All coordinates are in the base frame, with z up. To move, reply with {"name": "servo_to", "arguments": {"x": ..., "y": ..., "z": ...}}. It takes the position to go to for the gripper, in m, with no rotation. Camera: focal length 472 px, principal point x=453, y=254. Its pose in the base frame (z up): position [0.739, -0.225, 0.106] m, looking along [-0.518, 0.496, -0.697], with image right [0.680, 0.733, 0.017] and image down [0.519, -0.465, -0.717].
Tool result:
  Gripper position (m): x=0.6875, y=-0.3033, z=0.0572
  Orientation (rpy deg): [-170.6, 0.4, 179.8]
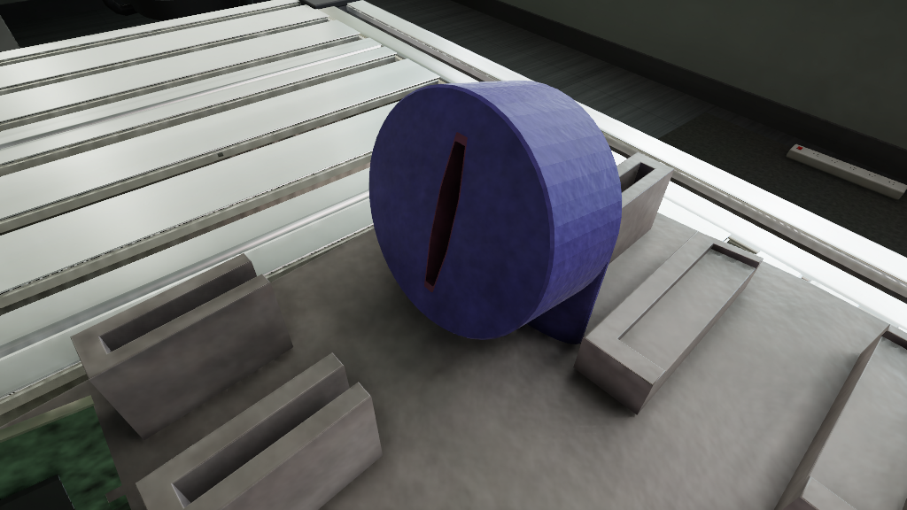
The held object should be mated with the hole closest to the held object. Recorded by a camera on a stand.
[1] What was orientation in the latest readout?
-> [-170.6, 0.4, 179.8]
